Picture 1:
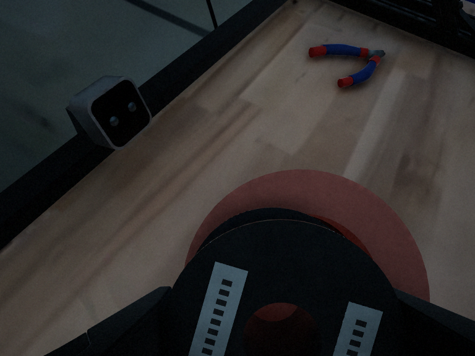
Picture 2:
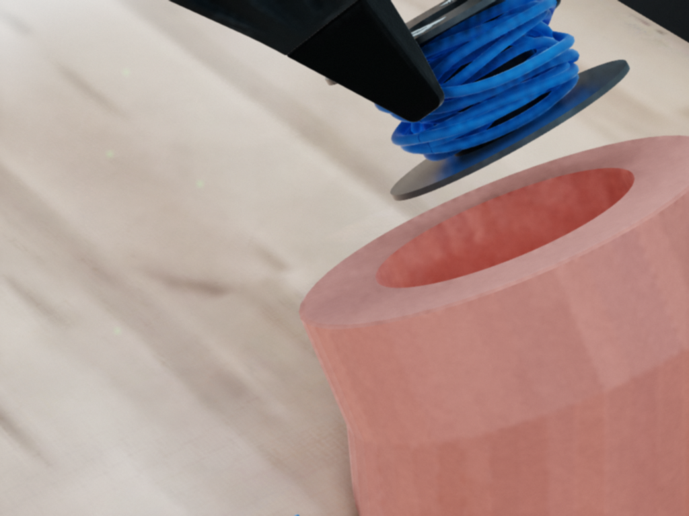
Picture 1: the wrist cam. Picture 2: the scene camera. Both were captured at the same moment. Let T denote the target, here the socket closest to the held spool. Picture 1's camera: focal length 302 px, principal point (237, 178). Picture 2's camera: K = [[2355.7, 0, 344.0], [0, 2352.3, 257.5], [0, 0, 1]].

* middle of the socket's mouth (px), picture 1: (303, 290)
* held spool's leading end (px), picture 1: (272, 293)
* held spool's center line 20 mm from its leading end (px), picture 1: (276, 315)
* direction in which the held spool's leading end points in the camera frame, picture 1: [0.04, -0.01, 1.00]
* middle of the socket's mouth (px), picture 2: (503, 226)
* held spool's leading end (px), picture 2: (510, 132)
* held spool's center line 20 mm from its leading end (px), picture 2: (473, 66)
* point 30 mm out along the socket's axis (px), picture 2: (461, 121)
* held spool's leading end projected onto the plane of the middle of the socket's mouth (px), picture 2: (538, 201)
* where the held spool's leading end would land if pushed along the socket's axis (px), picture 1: (269, 283)
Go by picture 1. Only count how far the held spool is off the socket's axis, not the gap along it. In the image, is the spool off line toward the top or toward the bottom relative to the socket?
Toward the top
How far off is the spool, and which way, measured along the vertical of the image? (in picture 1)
3.2 mm toward the top
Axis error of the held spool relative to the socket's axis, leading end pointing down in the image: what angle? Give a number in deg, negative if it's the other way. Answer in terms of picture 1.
-8
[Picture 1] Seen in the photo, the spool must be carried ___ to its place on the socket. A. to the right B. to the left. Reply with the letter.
A
